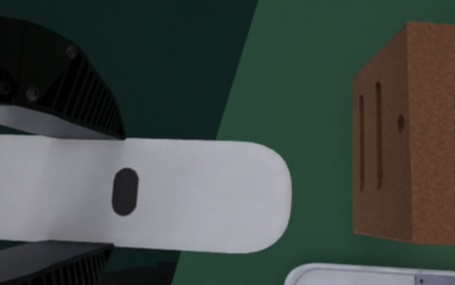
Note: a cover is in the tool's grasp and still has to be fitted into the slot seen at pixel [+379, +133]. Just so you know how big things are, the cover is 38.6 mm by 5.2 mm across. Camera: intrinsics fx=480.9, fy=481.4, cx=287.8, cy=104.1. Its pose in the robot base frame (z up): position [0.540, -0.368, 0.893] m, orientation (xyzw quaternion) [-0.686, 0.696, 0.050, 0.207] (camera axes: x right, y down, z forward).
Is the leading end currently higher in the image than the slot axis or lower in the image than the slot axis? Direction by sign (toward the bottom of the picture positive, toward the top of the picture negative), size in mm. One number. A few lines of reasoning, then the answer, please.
Leading end at [290, 198], slot at [379, 133]
Gap along the axis ≈ 30.9 mm
Pushed straight in, it lands at [376, 201]
Its miss has a component of 67.5 px toward the bottom of the picture
Scale that way ≈ 2.83 px/mm
Offset = 67.5 / 2.83 = 23.9 mm
So: +23.9
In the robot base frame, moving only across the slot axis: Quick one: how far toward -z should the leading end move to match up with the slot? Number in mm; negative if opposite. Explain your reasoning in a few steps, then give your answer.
Move toward the bottom of the picture ≈ -23.9 mm, along [-1.00, 0.05, -0.09]
Move away from the viewer ≈ -1.3 mm, along [0.10, 0.48, -0.87]
z: -23.9 × -0.09 + -1.3 × -0.87 = 3.3 mm
So: -3.3
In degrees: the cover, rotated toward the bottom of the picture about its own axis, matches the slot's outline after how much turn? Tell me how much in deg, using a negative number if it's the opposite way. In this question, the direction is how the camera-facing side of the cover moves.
-3
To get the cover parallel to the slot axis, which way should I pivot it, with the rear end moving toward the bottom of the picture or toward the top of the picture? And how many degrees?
0°
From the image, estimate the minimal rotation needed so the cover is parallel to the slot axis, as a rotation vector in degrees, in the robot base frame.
[15, -1, 1]
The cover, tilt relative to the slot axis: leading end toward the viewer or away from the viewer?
Toward
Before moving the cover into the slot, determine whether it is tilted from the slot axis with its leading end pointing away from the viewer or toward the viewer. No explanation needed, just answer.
Toward
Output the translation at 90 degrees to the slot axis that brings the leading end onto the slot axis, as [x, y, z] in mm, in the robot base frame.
[23.6, -1.8, 3.2]
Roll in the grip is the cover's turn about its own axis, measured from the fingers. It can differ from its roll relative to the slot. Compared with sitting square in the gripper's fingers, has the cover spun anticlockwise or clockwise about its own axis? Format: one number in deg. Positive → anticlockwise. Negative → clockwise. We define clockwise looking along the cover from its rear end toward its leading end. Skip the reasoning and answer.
0
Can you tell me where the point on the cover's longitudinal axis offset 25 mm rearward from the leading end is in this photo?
[220, 195]
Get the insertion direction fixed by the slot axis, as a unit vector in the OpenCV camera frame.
[0.99, 0.06, 0.13]
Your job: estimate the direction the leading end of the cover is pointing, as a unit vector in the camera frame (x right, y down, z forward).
[0.99, 0.02, -0.13]
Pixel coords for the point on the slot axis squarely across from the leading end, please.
[293, 129]
